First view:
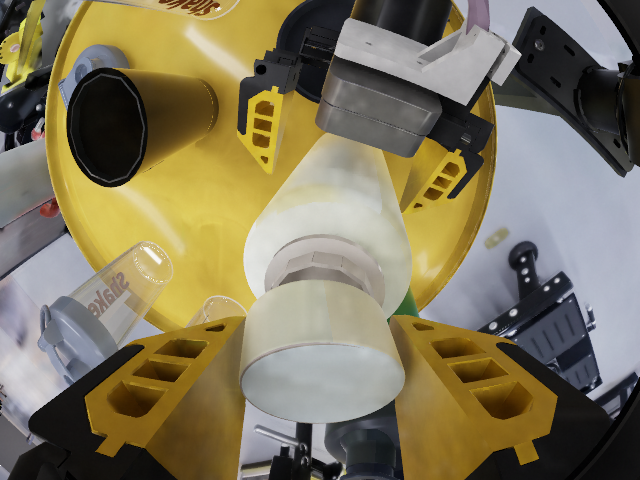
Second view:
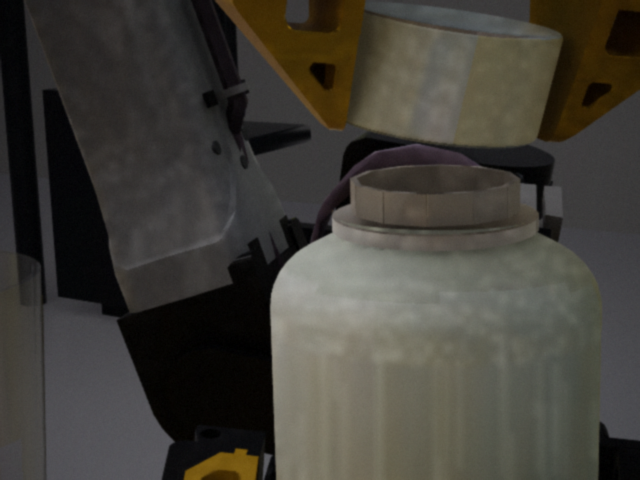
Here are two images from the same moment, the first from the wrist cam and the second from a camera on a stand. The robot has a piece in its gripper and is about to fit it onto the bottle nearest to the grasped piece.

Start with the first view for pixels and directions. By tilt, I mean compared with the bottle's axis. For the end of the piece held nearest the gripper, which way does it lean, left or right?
right
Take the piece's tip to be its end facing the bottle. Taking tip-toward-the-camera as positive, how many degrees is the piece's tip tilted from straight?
3 degrees
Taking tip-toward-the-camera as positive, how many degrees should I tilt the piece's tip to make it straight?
-3 degrees
